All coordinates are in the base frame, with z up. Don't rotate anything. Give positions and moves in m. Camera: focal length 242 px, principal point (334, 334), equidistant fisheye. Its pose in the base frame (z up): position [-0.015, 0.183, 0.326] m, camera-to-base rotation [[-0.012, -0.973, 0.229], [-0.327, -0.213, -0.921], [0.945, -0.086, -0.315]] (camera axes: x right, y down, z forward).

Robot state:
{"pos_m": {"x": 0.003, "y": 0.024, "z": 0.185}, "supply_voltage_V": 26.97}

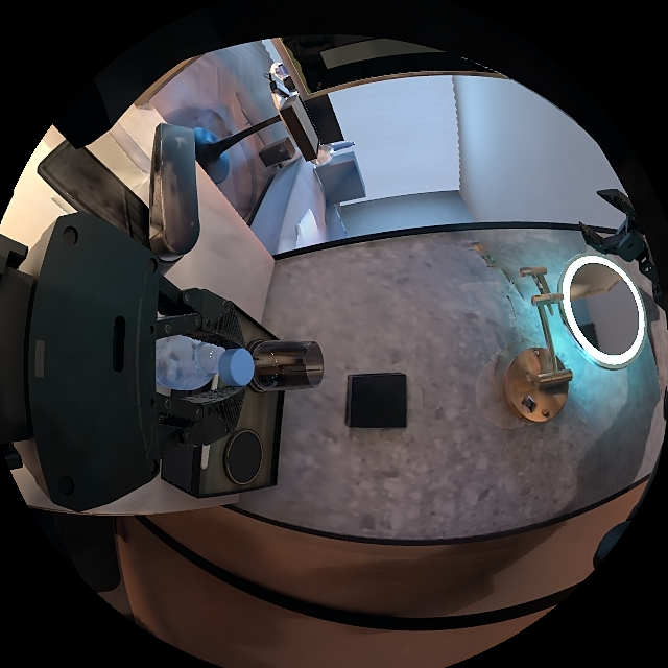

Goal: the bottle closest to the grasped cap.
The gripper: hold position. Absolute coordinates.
{"x": 0.003, "y": 0.024, "z": 0.185}
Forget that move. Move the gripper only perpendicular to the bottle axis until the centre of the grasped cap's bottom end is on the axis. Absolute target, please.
{"x": 0.010, "y": 0.030, "z": 0.185}
